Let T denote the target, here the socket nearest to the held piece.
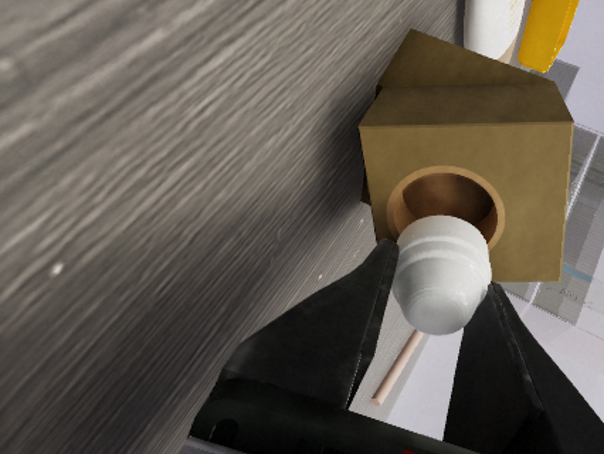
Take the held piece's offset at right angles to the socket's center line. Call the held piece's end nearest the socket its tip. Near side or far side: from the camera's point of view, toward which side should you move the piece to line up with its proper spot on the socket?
Near side
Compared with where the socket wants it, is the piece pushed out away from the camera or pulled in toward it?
Pushed out
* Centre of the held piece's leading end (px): (441, 253)
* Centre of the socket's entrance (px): (445, 218)
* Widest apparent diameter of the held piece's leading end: 92 px
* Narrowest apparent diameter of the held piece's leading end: 72 px
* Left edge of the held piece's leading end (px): (395, 247)
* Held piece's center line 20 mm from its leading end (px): (438, 292)
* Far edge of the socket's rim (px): (440, 259)
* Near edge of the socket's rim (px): (451, 173)
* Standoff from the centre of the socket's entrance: 1.7 mm
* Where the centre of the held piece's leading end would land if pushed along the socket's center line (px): (442, 250)
